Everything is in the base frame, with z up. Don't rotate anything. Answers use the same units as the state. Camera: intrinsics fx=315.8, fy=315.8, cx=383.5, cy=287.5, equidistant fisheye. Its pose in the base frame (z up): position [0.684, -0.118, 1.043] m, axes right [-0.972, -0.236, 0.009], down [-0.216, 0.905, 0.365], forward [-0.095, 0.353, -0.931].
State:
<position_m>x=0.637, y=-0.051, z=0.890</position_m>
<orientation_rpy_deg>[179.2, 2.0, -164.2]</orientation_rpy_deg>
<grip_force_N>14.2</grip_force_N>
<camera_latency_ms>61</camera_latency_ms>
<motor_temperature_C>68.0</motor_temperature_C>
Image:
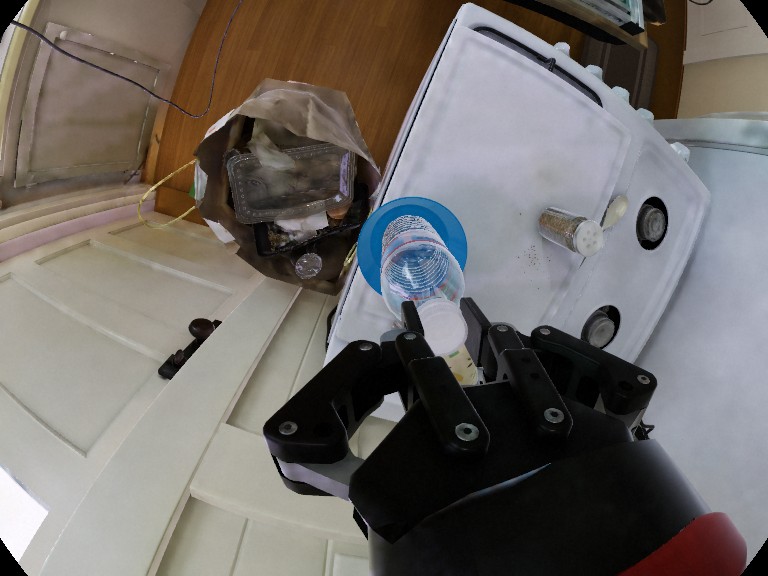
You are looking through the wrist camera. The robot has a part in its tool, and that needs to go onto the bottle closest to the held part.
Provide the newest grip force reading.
14.2 N
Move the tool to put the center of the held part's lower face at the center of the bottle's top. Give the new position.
x=0.635, y=-0.046, z=0.869
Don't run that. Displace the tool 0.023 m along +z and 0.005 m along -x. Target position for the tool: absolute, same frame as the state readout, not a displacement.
x=0.632, y=-0.051, z=0.913
